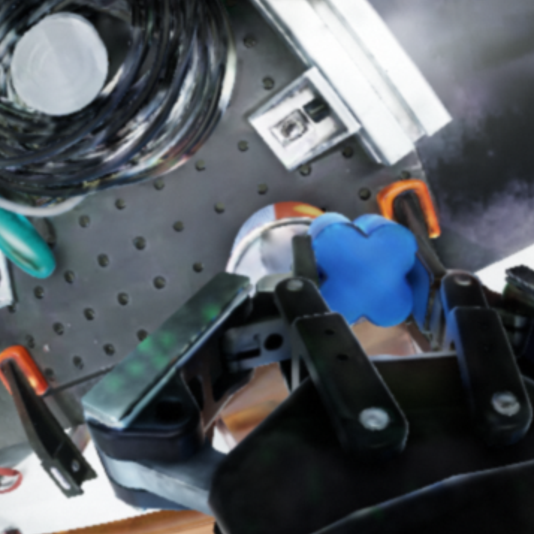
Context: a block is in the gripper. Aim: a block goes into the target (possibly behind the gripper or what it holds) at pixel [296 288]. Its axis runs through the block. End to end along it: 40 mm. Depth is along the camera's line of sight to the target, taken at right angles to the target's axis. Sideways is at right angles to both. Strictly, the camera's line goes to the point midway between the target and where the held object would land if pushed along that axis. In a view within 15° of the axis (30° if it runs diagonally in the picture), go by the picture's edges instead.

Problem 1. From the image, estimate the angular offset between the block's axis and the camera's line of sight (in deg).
12.6
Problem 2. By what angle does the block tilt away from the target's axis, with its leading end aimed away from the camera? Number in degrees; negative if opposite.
5.4
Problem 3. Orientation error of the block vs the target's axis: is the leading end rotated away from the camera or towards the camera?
Away
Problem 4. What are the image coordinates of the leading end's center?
x=350, y=256
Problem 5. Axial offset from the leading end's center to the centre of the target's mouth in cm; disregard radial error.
0.75 cm
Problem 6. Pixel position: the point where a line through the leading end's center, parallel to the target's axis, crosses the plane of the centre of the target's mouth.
x=346, y=252
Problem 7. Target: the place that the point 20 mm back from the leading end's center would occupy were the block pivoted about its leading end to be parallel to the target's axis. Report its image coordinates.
x=359, y=269
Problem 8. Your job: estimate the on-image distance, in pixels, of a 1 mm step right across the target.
2.2
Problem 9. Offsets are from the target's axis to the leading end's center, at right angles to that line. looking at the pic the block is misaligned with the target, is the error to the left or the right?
to the right
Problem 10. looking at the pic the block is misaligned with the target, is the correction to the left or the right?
to the left
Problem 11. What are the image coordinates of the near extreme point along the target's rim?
x=268, y=231
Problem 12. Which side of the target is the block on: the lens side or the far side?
the lens side
